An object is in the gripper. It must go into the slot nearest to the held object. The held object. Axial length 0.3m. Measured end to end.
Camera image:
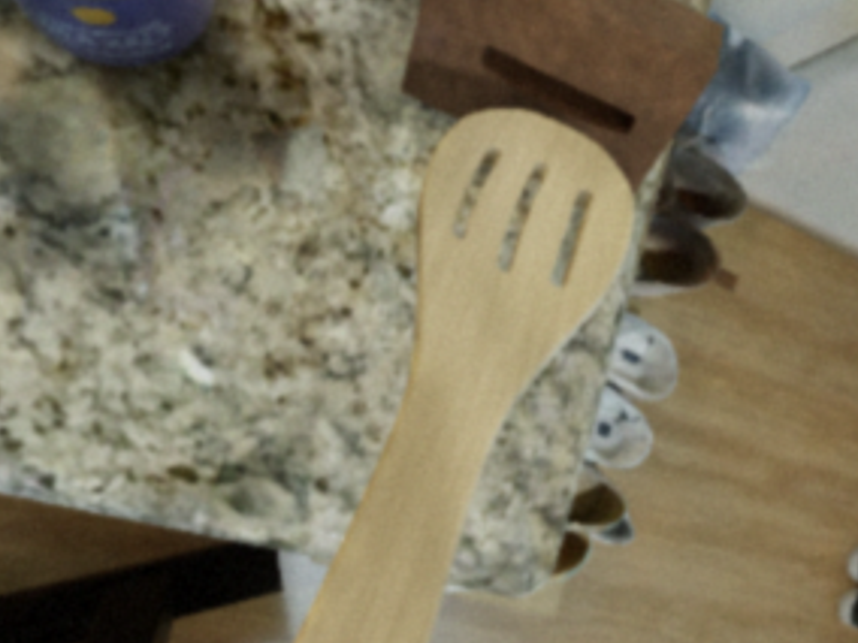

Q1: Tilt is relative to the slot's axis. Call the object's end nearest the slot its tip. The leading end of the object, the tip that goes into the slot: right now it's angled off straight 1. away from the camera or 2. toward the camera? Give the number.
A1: 1

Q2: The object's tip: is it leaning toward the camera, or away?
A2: away

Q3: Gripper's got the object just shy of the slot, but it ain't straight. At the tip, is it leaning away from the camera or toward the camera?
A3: Away

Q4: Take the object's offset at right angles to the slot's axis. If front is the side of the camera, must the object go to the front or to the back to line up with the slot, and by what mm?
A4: To the back, 3 mm.

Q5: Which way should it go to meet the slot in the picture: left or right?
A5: Left
